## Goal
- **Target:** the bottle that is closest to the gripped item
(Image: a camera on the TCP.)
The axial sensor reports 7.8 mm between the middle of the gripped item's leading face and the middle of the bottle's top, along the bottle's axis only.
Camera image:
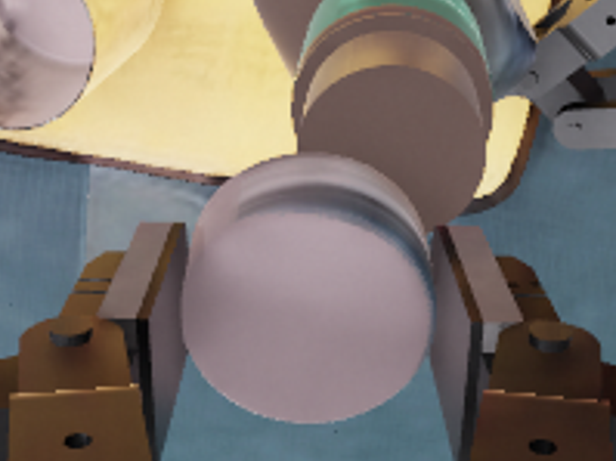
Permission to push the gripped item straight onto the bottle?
Not yet. Tilt the gripped item's tail end 5 degrees left, pivoting on its leading end. Move the gripped item 11 mm right and 17 mm closer to the camera. Then push it straight on.

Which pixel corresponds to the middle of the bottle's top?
[391, 156]

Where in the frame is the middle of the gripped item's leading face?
[309, 260]

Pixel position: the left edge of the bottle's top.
[296, 144]

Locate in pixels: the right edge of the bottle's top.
[486, 168]

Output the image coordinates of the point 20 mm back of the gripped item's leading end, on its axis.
[308, 325]

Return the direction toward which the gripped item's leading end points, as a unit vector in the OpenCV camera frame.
[0.05, -0.40, 0.91]

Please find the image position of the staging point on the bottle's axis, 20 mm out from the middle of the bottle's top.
[388, 211]

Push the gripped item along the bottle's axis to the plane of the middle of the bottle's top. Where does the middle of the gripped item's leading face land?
[313, 237]

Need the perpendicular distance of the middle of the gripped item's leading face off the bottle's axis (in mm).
20 mm

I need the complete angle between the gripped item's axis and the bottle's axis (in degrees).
5 degrees
